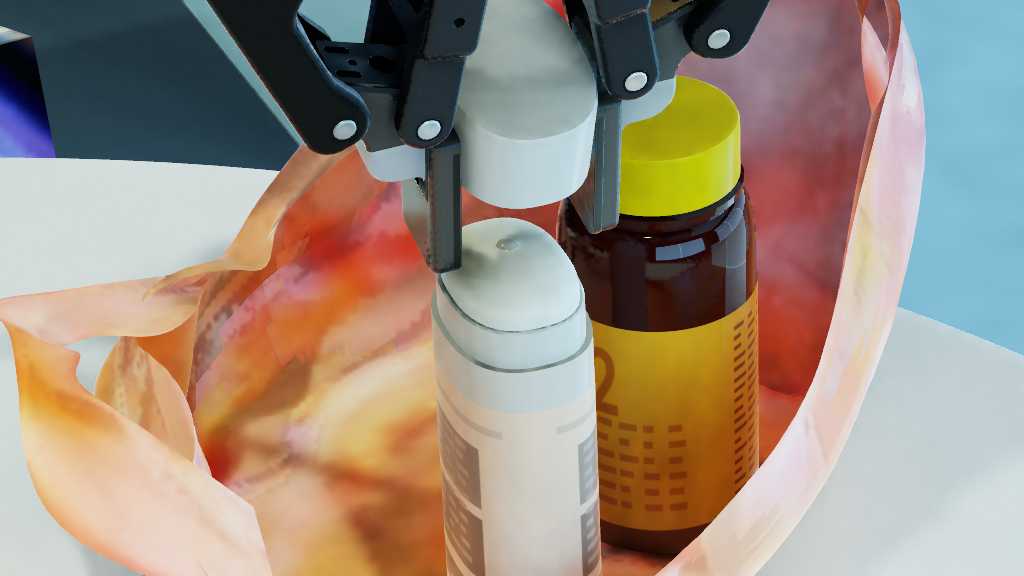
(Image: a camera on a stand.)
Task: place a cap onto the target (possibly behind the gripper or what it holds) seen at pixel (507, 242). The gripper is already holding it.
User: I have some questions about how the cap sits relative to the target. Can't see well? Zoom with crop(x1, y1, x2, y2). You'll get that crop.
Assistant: crop(350, 0, 660, 310)
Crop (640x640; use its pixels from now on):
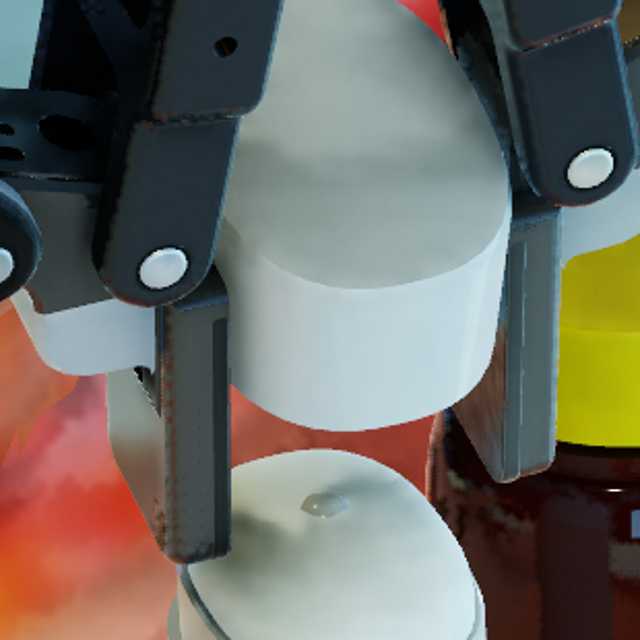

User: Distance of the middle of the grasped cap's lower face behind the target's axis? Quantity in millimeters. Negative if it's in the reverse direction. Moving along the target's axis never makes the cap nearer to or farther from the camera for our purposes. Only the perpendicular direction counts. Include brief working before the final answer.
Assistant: Bottom at x=323, y=270, target at x=325, y=499
Gap along the axis ≈ 24.8 mm
Pushed straight on, it lands at x=332, y=476
Its miss has a component of 22.5 px away from the viewer
Scale that way ≈ 5.1 px/mm
Offset = 22.5 / 5.1 = 4.4 mm
Answer: 4.4

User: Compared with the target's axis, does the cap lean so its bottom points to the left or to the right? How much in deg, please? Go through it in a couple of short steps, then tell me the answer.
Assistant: Bottom at x=323, y=270
20 mm back along its center line: x=337, y=134
If it were straight, that would be at x=315, y=98
The difference has a component of 20.3 px to the right
At about 9.97 px/mm, that's 20.3 / 9.97 = 2.0 mm
Its rear end leans asin(2.0 / 20) = 6° that way, so its bottom points to the left
Answer: left, 6 degrees

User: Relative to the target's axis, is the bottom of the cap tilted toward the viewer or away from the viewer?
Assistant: away

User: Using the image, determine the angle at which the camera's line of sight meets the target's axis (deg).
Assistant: 58 degrees

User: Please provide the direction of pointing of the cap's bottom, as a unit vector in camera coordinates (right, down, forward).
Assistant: [-0.07, 0.65, 0.76]
